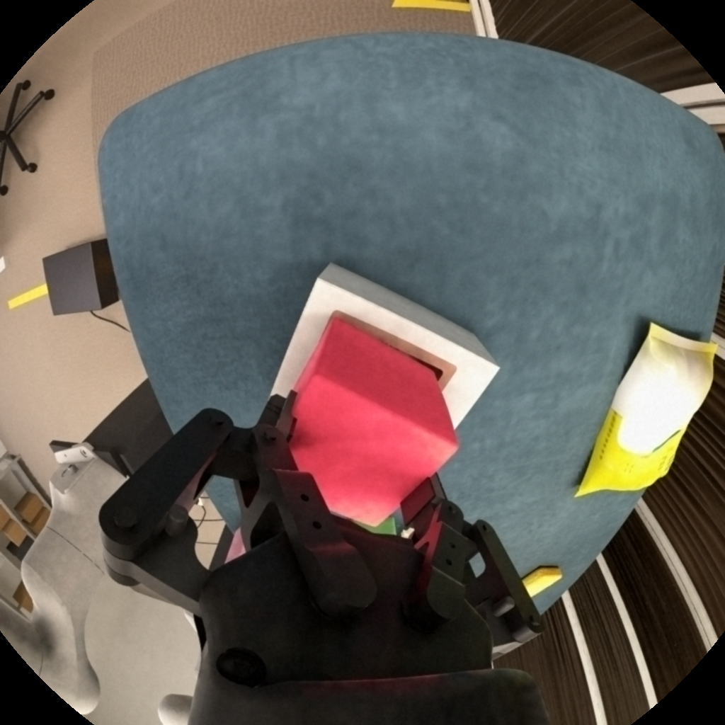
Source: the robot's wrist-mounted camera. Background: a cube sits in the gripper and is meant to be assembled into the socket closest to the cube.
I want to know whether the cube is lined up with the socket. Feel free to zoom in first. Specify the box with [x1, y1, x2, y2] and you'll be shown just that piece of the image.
[210, 220, 530, 540]
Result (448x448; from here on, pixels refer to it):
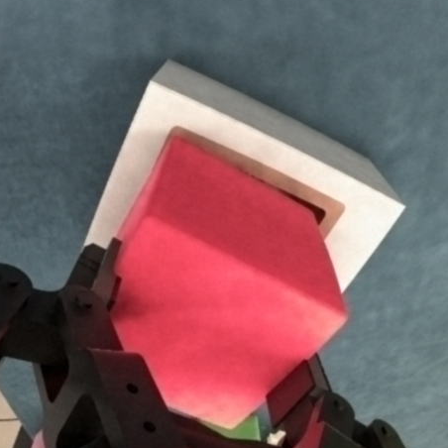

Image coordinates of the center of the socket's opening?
(221, 242)

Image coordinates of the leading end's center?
(206, 233)

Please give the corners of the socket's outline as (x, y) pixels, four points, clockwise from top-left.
(182, 143), (328, 211), (252, 320), (123, 269)

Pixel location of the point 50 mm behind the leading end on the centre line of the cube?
(200, 307)

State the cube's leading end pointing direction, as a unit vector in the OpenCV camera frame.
[0.03, -0.45, 0.89]

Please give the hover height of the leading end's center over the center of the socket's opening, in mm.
2.3 mm

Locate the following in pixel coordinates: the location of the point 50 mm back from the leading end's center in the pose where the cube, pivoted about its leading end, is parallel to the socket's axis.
(200, 306)

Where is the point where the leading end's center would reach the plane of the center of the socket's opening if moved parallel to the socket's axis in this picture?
(206, 231)

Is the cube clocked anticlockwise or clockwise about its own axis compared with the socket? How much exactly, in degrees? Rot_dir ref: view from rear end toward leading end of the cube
Clockwise, 5°

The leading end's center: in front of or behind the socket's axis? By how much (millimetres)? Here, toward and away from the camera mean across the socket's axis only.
In front, 5.6 mm

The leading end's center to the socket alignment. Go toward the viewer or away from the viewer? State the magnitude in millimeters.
Away, 5.6 mm

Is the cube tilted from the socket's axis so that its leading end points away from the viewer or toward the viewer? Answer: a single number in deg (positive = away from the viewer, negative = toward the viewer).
-1

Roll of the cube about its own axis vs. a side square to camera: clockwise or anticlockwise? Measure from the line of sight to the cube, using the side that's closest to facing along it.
Clockwise
